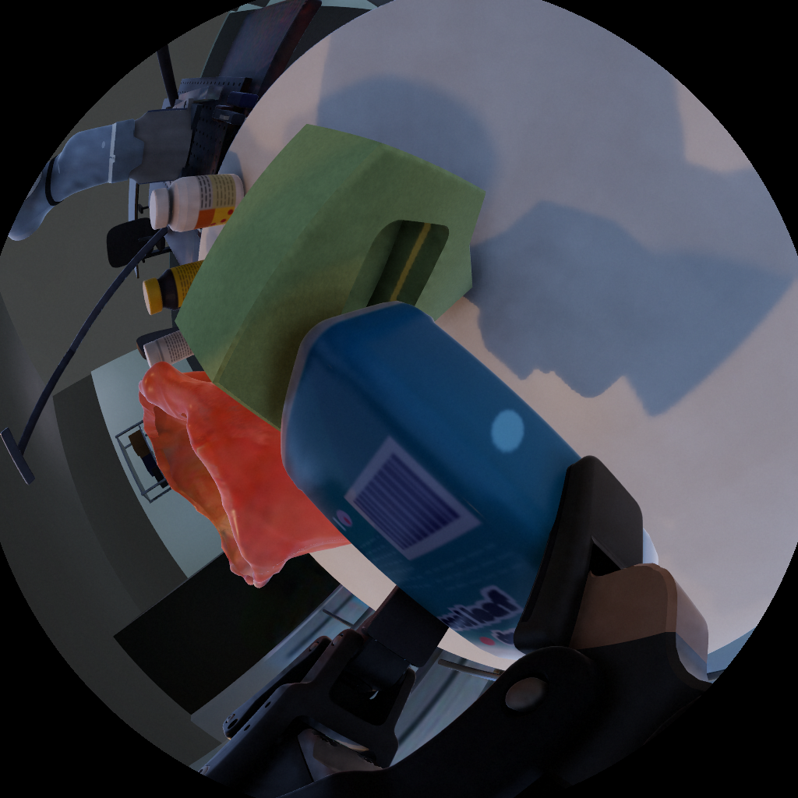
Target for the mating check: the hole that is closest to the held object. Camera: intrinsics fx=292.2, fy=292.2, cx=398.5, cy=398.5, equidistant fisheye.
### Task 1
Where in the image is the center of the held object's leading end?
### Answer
[327, 387]

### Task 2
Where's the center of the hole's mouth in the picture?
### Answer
[381, 315]

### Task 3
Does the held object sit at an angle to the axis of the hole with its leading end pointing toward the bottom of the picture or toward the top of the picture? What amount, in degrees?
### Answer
Up, 1°

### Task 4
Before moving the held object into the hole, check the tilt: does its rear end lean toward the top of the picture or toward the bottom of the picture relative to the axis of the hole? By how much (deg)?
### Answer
Down, 1°

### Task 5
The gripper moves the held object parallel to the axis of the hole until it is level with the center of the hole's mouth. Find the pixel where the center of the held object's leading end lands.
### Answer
[308, 369]

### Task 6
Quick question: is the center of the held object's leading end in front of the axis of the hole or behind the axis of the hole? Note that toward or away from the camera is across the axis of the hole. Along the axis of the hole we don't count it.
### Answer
In front

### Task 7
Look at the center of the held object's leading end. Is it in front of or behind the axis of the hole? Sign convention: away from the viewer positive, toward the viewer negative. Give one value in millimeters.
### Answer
-12

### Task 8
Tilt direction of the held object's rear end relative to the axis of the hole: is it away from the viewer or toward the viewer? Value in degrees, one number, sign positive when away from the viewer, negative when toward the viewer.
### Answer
-1

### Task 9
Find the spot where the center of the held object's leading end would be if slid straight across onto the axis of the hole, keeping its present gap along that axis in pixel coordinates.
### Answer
[399, 330]
